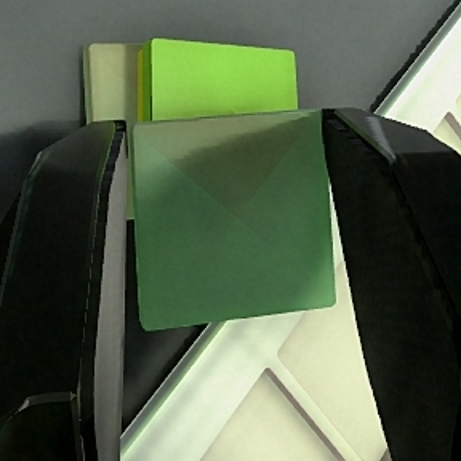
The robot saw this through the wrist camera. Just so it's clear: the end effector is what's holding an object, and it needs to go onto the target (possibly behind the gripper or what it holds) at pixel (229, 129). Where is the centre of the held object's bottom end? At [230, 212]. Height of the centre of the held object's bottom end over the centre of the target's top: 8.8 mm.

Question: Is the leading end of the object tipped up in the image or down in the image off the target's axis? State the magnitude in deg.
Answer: 10 degrees up
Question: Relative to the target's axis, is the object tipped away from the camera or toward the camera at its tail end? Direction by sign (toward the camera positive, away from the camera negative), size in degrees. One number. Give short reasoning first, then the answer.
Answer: Leading end at [230, 212]
10 mm back along its center line: [250, 229]
If it were straight, that would be at [272, 211]
The difference has a component of 20.8 px toward the camera
At about 6.65 px/mm, that's 20.8 / 6.65 = 3.1 mm
Its tail end leans asin(3.1 / 10) = 18° that way, so its leading end points away from the camera
=> 18
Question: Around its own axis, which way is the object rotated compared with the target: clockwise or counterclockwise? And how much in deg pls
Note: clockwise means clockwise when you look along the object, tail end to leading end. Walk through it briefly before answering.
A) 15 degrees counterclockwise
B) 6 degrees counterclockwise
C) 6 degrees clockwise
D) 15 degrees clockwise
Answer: Across its leading end, its midline runs from [224, 114] to [236, 311]
Matched to the target, that would run from [234, 114] to [225, 312]
So it's rolled about 6° counterclockwise
=> B
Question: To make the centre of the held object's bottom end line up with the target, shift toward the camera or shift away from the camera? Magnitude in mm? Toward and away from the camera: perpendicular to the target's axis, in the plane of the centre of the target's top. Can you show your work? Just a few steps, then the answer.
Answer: Leading end at [230, 212], target at [229, 129]
Gap along the axis ≈ 8.8 mm
Pushed straight on, it lands at [198, 213]
Its miss has a component of 40.4 px toward the camera
Scale that way ≈ 5.73 px/mm
Offset = 40.4 / 5.73 = 7.1 mm
=> 7.1 mm away
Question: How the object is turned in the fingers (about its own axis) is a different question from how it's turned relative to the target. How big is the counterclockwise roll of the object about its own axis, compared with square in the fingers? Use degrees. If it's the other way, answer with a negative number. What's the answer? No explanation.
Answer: 3
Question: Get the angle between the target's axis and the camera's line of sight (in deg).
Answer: 32
